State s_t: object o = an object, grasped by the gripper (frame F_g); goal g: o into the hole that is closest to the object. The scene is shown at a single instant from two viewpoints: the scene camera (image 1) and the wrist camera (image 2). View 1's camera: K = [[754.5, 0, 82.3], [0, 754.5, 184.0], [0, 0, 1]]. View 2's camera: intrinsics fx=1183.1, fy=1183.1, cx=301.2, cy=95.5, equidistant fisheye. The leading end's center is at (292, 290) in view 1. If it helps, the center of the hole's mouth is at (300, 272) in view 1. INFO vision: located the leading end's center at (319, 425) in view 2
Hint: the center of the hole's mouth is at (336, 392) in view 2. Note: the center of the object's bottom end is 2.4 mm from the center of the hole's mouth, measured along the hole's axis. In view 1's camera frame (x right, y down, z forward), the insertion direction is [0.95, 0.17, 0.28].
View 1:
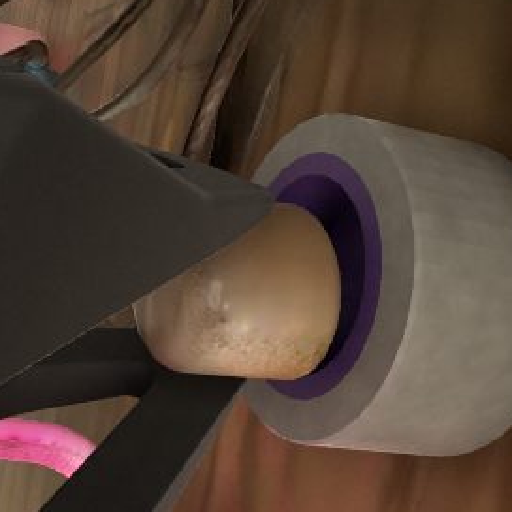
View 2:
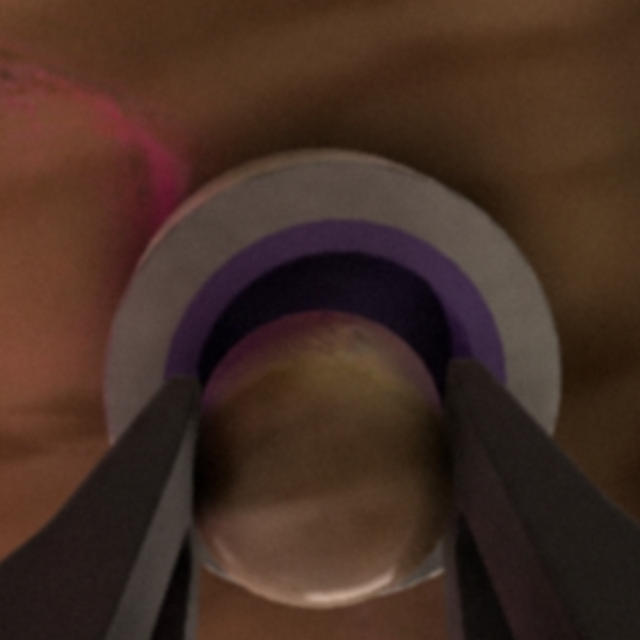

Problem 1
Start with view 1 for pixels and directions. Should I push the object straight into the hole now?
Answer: Not yet. Swing the object's tail end 4° toward the top of the picture, pivoting on its leading end. Shift the object 3 mm toward the top of the picture and 2 mm further from the camera. Then push it straight in.
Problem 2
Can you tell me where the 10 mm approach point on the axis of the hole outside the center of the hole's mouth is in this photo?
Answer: (243, 264)
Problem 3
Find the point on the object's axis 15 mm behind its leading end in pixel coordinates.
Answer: (203, 285)
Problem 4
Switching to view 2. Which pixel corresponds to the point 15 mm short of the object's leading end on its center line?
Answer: (320, 475)
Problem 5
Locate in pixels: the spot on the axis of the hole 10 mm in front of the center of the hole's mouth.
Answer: (344, 417)
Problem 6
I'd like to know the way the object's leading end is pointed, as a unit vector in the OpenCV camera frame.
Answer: [0.00, -0.05, 1.00]
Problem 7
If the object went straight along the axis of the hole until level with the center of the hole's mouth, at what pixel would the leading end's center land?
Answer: (317, 419)
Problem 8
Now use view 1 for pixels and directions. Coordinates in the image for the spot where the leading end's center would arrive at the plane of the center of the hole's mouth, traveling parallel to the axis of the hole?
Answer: (306, 292)
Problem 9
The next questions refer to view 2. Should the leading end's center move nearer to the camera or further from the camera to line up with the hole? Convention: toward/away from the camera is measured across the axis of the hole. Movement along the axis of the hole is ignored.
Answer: nearer
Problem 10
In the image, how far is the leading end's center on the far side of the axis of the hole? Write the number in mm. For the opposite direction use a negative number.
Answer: 2
